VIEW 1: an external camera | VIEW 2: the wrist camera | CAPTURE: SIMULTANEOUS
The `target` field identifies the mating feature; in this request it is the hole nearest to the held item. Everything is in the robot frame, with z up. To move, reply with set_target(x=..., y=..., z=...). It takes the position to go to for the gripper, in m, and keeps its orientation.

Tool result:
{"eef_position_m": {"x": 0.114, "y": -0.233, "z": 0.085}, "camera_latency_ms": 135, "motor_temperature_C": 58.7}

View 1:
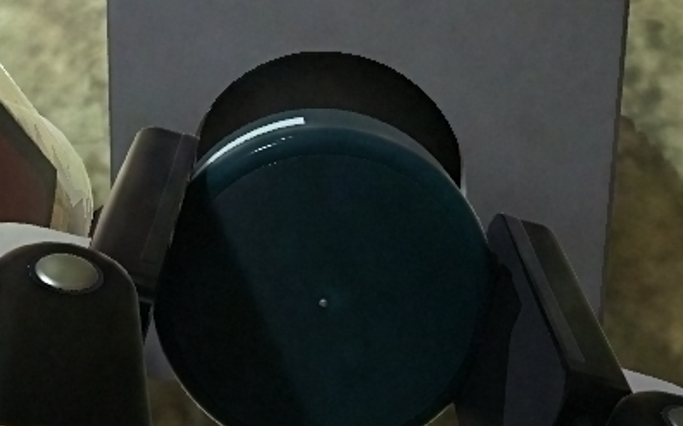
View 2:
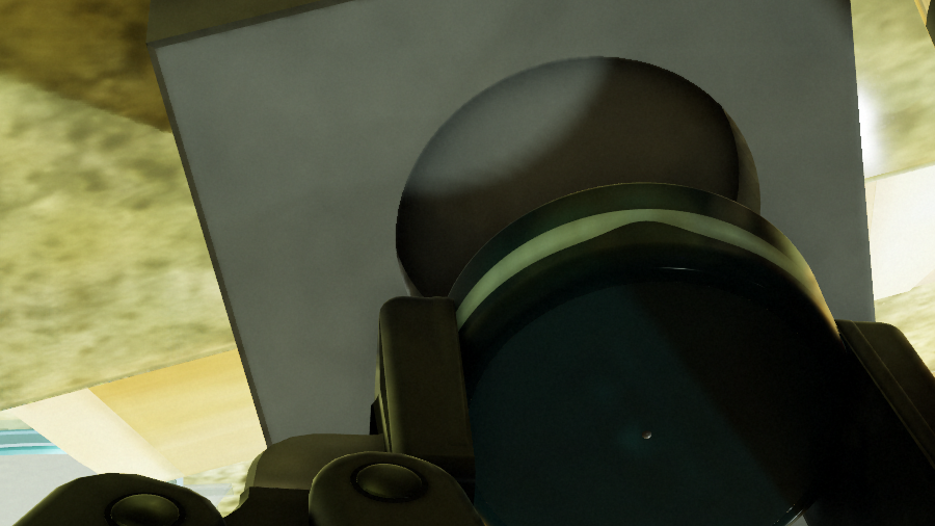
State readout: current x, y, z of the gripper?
{"x": 0.114, "y": -0.233, "z": 0.085}
